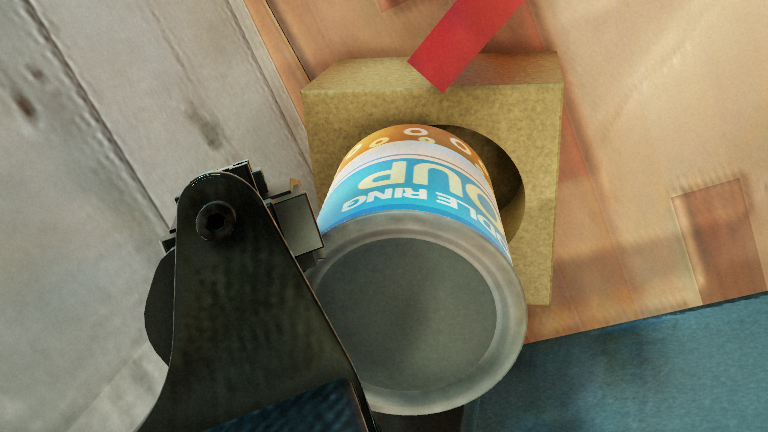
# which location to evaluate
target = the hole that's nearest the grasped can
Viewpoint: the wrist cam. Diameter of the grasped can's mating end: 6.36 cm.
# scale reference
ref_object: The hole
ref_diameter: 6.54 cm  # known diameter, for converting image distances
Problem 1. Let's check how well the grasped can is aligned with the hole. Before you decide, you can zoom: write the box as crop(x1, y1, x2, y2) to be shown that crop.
crop(150, 30, 540, 420)
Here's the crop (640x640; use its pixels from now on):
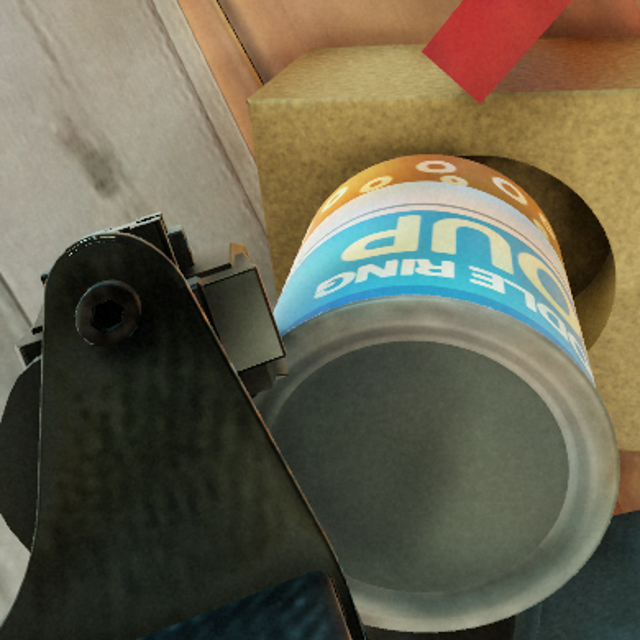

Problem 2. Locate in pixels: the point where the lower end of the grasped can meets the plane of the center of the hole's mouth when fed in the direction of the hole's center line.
(436, 264)

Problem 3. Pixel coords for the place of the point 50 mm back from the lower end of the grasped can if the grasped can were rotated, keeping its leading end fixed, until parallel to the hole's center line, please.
(385, 396)

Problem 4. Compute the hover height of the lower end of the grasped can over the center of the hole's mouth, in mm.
10.2 mm

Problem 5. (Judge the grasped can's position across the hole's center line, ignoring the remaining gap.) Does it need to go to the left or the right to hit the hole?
right

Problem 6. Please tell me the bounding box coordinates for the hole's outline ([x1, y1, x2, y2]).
[355, 155, 616, 390]

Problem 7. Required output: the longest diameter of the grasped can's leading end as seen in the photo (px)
264 px

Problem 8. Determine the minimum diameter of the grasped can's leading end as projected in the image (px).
241 px

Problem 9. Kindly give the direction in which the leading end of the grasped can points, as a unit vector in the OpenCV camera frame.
[0.07, -0.42, 0.90]

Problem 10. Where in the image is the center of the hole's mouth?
(481, 280)

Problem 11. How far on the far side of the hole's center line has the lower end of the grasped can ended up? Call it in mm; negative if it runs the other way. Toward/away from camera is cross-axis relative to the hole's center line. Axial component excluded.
-0.3

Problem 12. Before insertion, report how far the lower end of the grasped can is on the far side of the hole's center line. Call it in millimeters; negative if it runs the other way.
-0.3

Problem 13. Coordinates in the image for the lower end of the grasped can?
(429, 282)

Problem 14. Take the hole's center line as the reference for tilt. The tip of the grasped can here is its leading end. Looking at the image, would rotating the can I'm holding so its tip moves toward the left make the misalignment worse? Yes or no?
Yes

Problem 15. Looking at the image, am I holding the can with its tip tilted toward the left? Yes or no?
Yes

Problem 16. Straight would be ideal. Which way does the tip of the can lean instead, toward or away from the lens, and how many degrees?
Away from the lens, 5.2°

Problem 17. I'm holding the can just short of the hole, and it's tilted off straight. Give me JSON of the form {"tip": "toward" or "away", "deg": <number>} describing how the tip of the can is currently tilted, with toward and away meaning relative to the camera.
{"tip": "away", "deg": 5.2}
